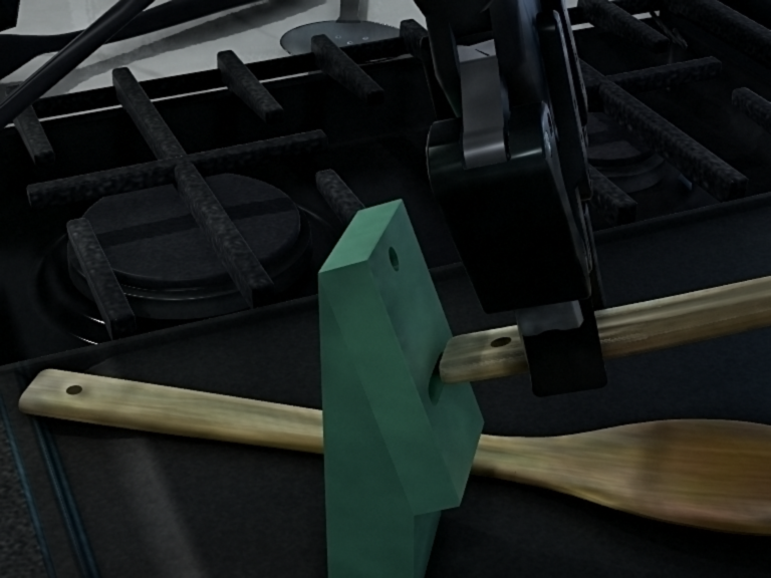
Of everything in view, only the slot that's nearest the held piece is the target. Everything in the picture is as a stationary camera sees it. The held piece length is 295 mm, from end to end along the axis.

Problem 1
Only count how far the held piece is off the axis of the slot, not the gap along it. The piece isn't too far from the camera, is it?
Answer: Yes, it is.

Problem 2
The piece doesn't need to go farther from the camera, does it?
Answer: No, it doesn't.

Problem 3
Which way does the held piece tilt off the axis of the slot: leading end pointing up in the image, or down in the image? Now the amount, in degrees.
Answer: up, 1°

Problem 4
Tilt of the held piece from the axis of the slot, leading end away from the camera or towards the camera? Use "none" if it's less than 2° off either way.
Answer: none
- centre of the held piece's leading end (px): (445, 361)
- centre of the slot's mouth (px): (438, 377)
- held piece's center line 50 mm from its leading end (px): (610, 323)
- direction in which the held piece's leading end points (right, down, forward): [-0.93, 0.23, 0.30]
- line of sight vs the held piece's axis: 74°
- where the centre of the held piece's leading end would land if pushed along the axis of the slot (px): (437, 363)
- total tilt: 1°
